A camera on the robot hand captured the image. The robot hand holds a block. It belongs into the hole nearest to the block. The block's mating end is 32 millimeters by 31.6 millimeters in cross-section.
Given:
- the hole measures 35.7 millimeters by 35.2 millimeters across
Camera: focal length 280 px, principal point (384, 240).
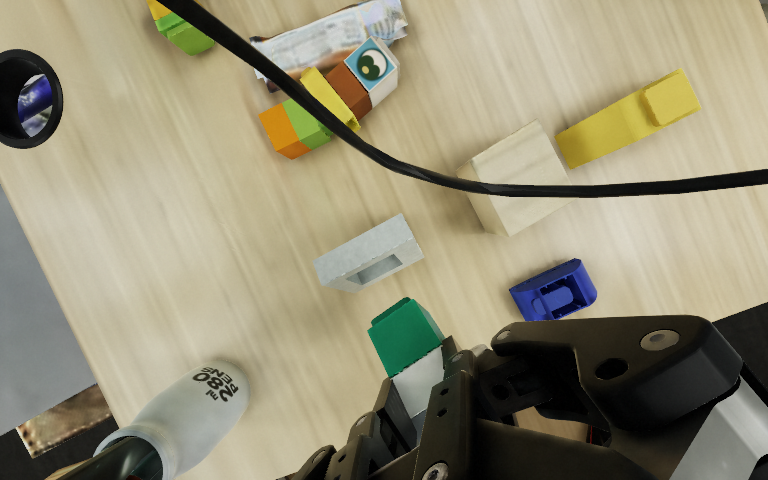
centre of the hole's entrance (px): (376, 270)
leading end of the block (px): (395, 313)
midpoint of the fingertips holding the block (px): (429, 374)
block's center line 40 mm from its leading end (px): (431, 378)
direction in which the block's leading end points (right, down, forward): [-0.44, -0.69, 0.57]
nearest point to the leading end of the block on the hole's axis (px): (396, 315)
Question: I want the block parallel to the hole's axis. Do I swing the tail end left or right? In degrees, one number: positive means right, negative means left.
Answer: -4
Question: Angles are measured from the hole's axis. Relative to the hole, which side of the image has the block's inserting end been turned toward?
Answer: Left
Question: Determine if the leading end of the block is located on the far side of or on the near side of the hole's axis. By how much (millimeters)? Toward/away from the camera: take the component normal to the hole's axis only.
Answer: Unclear from this view: probably between 24.0 mm to the near side and 12.0 mm to the near side. I'd look again from closer, or from another side.
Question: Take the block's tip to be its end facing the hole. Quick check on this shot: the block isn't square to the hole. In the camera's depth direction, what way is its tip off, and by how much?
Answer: Away from the camera, 15°
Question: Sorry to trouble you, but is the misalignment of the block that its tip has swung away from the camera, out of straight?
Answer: Yes
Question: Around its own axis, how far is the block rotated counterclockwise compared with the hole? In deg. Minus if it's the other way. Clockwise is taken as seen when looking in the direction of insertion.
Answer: 3
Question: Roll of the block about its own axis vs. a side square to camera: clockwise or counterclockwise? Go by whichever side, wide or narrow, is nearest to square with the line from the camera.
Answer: counterclockwise
